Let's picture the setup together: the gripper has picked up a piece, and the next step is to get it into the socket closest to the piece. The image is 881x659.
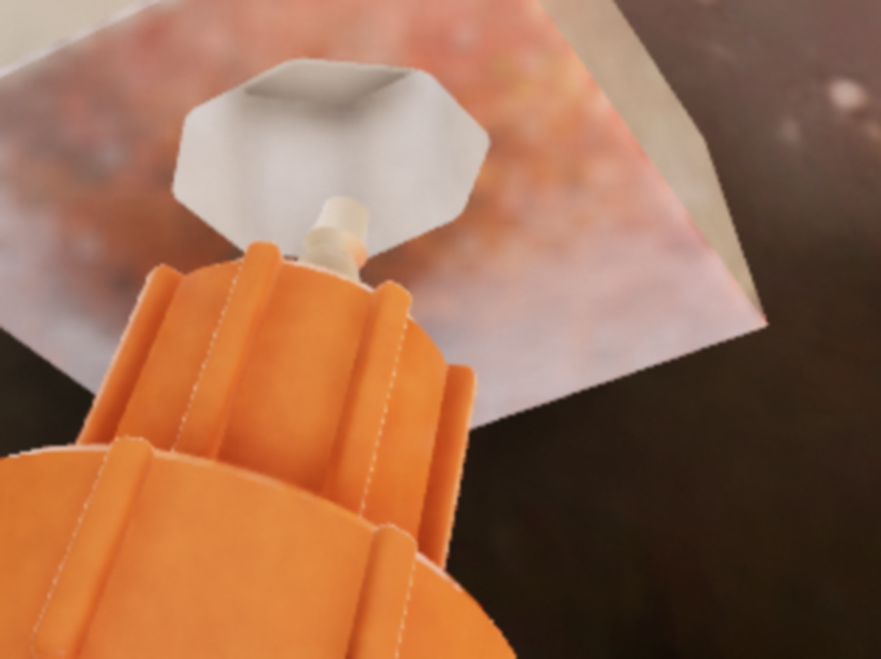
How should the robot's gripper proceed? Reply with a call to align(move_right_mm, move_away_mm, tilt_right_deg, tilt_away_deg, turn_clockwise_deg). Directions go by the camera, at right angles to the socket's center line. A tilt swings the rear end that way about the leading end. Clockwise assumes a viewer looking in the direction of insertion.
align(-1.7, 0.0, 17, 3, 0)
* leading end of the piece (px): [346, 212]
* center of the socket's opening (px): [330, 166]
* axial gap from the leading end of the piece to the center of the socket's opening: 7.5 mm
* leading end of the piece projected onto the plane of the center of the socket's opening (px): [343, 165]
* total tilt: 17.1°
